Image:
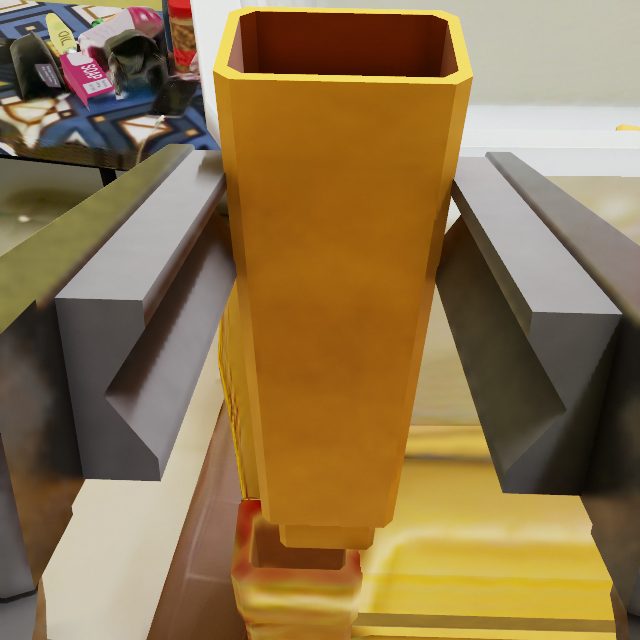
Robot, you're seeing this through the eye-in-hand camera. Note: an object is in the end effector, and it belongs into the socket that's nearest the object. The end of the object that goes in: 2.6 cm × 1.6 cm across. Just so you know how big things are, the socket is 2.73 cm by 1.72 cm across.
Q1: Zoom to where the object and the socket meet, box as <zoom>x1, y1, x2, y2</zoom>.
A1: <zoom>140, 270, 510, 640</zoom>
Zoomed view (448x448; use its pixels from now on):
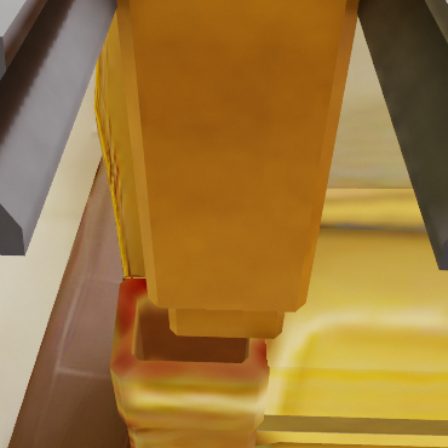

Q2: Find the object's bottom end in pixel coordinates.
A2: (226, 305)

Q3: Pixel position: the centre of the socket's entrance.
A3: (191, 326)

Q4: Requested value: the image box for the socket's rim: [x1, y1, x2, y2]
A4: [130, 291, 250, 364]

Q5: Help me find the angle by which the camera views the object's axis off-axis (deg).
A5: 27

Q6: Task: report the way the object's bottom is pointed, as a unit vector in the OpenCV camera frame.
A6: [-0.01, 0.68, 0.73]

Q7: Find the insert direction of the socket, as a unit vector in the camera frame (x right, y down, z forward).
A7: [-0.01, 0.69, 0.72]

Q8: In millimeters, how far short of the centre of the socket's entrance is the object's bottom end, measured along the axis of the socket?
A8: 1.0 mm

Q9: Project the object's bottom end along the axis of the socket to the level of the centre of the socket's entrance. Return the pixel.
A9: (226, 307)

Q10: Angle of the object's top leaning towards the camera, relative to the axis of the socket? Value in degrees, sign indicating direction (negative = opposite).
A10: 1

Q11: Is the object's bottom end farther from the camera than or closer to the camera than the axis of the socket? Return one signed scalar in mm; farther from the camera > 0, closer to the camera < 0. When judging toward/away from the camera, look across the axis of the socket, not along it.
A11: 5.1

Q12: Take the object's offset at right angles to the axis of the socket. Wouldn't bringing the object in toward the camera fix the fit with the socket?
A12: Yes
